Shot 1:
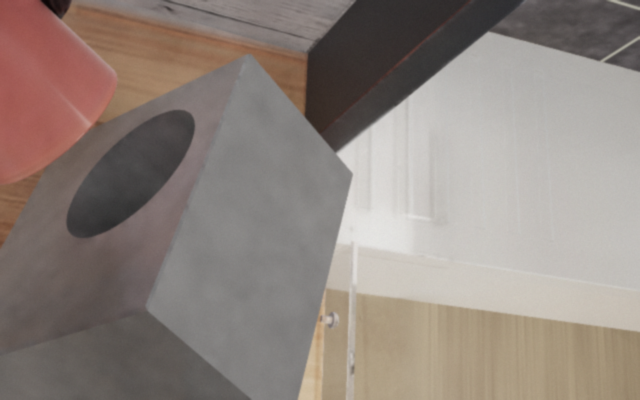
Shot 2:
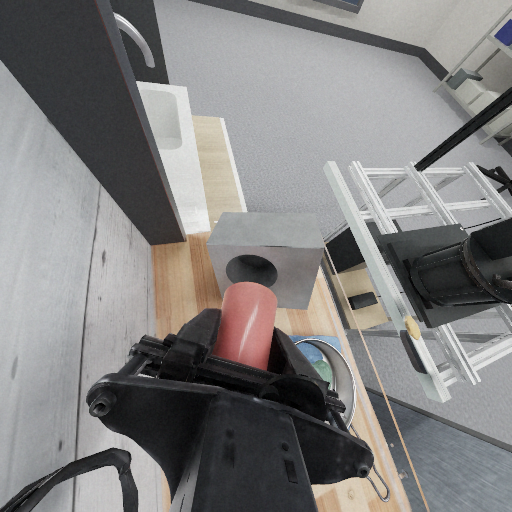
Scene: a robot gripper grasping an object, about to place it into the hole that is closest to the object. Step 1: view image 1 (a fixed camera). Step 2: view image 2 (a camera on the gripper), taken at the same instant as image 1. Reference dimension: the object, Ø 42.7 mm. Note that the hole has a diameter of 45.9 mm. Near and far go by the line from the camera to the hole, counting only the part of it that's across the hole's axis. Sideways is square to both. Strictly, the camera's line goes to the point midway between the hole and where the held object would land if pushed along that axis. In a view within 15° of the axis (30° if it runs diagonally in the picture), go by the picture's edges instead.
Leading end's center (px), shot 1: (52, 124)
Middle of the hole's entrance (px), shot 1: (129, 171)
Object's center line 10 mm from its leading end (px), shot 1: (26, 97)
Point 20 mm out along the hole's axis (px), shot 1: (77, 121)
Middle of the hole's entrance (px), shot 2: (251, 274)
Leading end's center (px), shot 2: (250, 300)
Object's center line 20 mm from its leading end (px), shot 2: (246, 323)
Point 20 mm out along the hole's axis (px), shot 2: (248, 292)
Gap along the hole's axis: 23 mm
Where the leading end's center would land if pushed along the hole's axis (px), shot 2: (254, 278)
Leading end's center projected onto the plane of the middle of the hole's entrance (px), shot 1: (114, 182)
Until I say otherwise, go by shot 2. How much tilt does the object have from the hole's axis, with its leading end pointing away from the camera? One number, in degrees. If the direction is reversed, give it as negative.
4
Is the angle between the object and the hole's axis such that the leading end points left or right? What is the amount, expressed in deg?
1 degree right
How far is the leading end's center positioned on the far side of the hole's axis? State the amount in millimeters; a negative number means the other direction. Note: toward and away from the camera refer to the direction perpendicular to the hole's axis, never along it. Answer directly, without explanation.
5
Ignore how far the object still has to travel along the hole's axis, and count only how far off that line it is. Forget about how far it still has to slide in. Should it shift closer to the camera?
Yes
